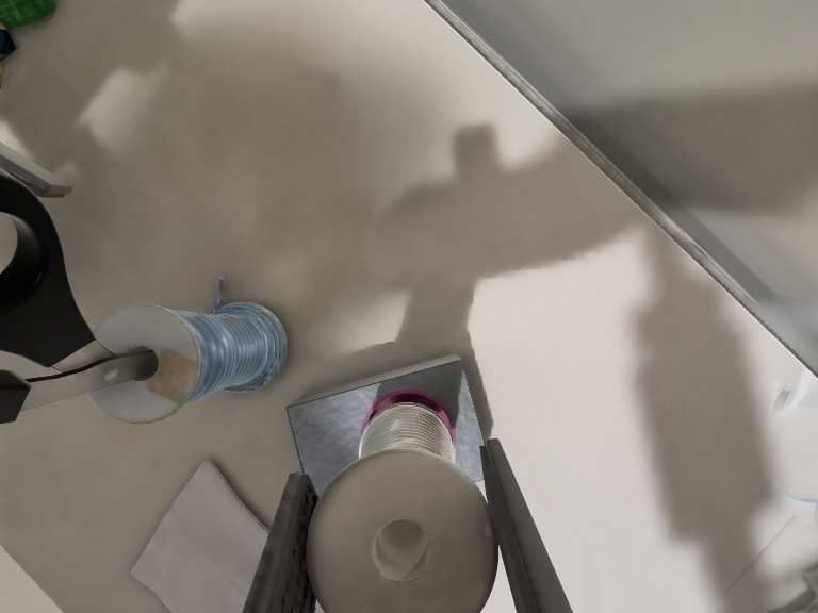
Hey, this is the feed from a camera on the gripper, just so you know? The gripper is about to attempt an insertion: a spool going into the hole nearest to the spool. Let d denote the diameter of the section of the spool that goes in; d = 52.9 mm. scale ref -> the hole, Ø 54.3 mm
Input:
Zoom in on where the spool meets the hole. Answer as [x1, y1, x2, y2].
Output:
[200, 203, 610, 613]
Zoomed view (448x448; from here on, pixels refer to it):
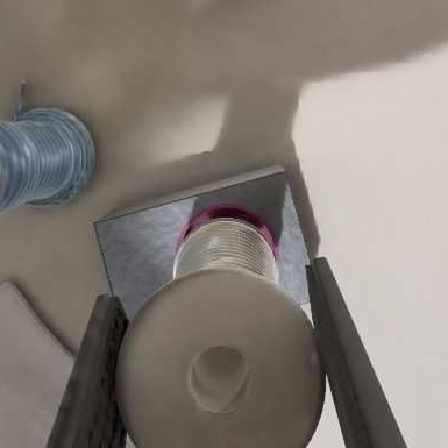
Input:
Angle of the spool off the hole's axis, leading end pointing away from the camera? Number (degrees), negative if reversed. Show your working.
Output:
If it were straight, the spool would be seen about 19° from end-on
It's seen about 14° from end-on
Its rear end leans 19 - 14 = 5° towards the camera, so its leading end points away from the camera
Final answer: 5
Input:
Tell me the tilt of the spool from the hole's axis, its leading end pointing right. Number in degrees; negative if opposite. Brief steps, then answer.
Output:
Leading end at [226, 271]
50 mm back along its center line: [224, 305]
If it were straight, that would be at [224, 316]
The difference has a component of 0.7 px left
At about 2.61 px/mm, that's 0.7 / 2.61 = 0.3 mm
Its rear end leans asin(0.3 / 50) = 0° that way
Final answer: 0
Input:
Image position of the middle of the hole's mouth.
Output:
[227, 255]
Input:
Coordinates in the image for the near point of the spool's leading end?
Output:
[227, 217]
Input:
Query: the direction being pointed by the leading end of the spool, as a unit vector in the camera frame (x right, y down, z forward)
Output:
[0.01, 0.12, 0.99]
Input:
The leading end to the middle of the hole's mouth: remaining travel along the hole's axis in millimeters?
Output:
27.0 mm
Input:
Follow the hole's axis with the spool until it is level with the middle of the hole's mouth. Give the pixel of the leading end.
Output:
[226, 254]
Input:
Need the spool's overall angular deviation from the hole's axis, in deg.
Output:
5°
